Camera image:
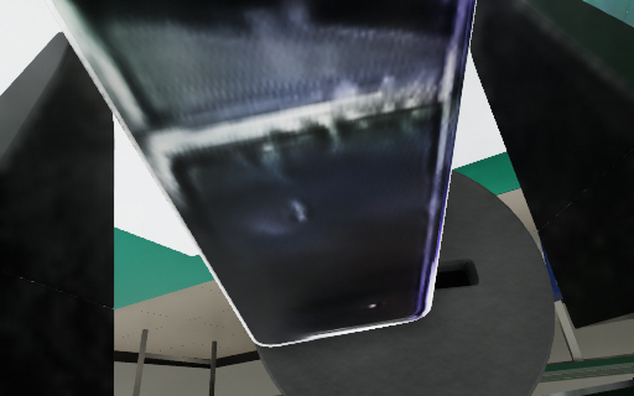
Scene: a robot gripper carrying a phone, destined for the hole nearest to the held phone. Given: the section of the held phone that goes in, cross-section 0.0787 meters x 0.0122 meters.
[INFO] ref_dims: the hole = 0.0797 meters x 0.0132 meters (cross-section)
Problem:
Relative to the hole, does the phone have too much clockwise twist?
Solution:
No.
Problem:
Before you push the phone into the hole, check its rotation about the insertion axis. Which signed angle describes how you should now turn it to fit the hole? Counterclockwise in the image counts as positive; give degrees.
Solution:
-5°
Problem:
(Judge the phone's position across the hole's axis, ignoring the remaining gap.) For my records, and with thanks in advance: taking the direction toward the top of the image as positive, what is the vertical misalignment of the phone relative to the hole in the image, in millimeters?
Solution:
-20.6 mm
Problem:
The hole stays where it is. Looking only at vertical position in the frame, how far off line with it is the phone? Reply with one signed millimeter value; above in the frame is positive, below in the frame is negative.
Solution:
-20.6 mm
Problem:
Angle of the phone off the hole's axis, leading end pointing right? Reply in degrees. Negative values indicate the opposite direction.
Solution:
+1
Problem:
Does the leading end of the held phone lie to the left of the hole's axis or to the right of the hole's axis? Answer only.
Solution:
Left
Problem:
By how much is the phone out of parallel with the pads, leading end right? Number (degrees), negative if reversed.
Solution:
+1
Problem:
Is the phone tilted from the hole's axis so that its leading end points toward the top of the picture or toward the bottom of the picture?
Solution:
Down
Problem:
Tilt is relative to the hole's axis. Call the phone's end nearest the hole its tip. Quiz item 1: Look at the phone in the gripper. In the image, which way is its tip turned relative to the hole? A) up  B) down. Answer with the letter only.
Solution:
B
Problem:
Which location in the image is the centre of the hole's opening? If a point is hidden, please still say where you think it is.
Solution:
[392, 279]
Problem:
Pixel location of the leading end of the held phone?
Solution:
[341, 322]
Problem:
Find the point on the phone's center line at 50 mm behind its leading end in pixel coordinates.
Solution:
[328, 261]
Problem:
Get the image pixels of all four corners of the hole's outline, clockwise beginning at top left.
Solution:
[310, 275], [473, 258], [480, 284], [312, 301]
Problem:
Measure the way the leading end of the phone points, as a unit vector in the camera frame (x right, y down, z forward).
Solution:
[0.14, 0.68, 0.72]
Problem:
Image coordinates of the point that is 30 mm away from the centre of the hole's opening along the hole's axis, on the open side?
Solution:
[396, 258]
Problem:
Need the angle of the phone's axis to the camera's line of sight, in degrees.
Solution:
26 deg
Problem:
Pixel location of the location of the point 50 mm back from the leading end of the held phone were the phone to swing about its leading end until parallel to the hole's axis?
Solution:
[332, 292]
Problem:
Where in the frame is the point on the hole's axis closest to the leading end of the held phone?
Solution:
[393, 276]
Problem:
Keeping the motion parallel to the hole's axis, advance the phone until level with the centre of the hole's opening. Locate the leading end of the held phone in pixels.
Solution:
[342, 325]
